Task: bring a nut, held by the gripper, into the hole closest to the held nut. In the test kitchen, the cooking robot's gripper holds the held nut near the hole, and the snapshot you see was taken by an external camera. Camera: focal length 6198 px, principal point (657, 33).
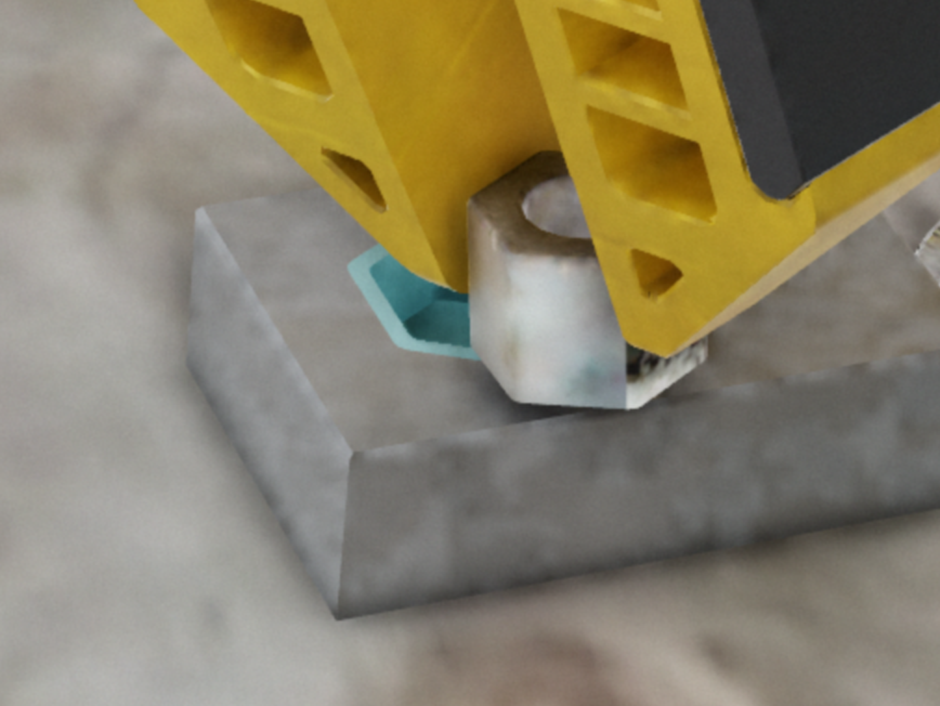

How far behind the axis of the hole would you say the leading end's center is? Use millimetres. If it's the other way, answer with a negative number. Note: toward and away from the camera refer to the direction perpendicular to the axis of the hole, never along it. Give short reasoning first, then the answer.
Leading end at (588, 349), hole at (490, 286)
Gap along the axis ≈ 2.9 mm
Pushed straight in, it lands at (585, 378)
Its miss has a component of 81.5 px toward the viewer
Scale that way ≈ 6.92 px/mm
Offset = 81.5 / 6.92 = 11.8 mm
Answer: -11.8

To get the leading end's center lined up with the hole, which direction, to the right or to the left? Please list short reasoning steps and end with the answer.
Leading end at (588, 349), hole at (490, 286)
Gap along the axis ≈ 2.9 mm
Pushed straight in, it lands at (585, 378)
Its miss has a component of 103.4 px to the right
Scale that way ≈ 11.99 px/mm
Offset = 103.4 / 11.99 = 8.6 mm
Answer: Left

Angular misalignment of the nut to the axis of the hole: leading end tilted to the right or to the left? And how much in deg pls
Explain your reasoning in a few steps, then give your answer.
Leading end at (588, 349)
10 mm back along its center line: (587, 245)
If it were straight, that would be at (599, 250)
The difference has a component of 12.1 px to the left
At about 12.26 px/mm, that's 12.1 / 12.26 = 1.0 mm
Its upper end leans asin(1.0 / 10) = 6° that way, so its leading end points to the right
Answer: 6° right

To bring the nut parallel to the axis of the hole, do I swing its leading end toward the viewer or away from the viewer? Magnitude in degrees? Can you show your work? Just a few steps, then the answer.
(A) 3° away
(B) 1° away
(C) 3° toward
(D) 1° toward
Leading end at (588, 349)
10 mm back along its center line: (587, 245)
If it were straight, that would be at (599, 250)
The difference has a component of 3.9 px away from the viewer
At about 6.93 px/mm, that's 3.9 / 6.93 = 0.6 mm
Its upper end leans asin(0.6 / 10) = 3° that way, so its leading end points toward the viewer
Answer: A
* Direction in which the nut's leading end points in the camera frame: [0.00, 0.87, 0.49]
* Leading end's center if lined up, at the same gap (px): (493, 258)
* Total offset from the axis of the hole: 14.6 mm
